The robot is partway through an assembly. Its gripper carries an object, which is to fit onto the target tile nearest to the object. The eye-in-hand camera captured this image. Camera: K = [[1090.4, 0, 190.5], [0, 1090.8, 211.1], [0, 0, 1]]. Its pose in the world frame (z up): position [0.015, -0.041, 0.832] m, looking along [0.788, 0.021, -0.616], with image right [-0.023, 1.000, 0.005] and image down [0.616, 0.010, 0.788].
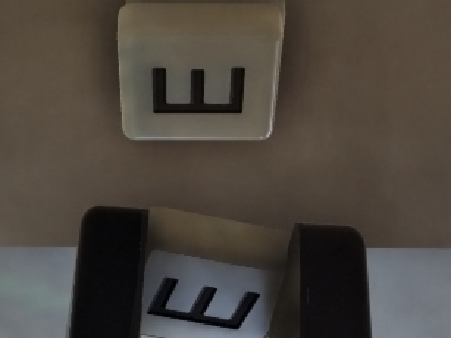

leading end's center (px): (206, 267)
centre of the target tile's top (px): (198, 90)
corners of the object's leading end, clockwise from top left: (147, 202), (315, 235), (258, 323), (107, 296)
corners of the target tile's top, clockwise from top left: (115, 31), (284, 31), (273, 144), (122, 143)
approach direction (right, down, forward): [0.00, -0.79, 0.62]
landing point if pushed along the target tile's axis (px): (204, 134)

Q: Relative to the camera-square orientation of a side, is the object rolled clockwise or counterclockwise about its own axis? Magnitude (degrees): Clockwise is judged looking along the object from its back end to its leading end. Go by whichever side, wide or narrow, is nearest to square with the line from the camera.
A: 16° clockwise

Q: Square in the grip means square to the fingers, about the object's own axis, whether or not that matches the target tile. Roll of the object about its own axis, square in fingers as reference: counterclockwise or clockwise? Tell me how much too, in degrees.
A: 12° clockwise

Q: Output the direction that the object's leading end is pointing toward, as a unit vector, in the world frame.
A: [-0.01, 0.03, -1.00]

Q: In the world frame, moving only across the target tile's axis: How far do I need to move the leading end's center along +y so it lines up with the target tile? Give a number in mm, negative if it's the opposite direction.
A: -1.0

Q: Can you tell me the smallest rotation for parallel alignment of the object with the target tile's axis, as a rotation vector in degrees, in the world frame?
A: [-2, 0, 0]

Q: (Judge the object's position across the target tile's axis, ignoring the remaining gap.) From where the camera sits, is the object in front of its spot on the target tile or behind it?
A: behind

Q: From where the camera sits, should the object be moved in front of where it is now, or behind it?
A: in front

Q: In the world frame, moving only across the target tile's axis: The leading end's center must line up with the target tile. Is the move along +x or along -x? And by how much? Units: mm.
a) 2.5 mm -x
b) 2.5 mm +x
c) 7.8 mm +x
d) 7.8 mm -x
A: d

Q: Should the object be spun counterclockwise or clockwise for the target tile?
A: Counterclockwise

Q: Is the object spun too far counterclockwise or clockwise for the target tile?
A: Clockwise
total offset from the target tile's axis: 7.8 mm
